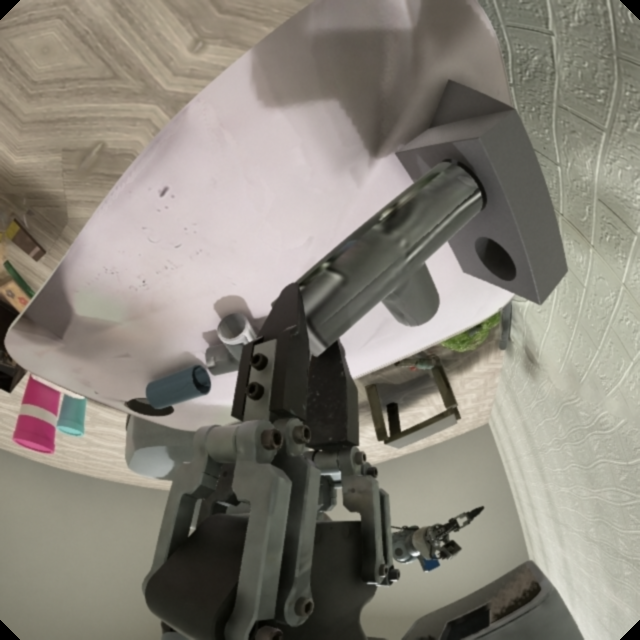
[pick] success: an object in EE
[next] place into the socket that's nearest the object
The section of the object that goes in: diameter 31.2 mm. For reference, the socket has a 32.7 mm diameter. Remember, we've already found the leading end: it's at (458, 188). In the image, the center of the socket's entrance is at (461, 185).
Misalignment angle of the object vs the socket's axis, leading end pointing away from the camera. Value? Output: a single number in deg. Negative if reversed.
1
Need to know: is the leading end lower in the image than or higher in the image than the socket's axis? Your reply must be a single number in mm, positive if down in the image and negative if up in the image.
0
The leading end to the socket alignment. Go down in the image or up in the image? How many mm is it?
0 mm
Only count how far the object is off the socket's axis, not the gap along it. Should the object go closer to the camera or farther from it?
Farther
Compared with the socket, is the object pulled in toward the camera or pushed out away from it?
Pulled in
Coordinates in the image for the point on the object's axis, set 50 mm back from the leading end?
(388, 247)
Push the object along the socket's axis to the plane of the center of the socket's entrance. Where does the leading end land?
(463, 183)
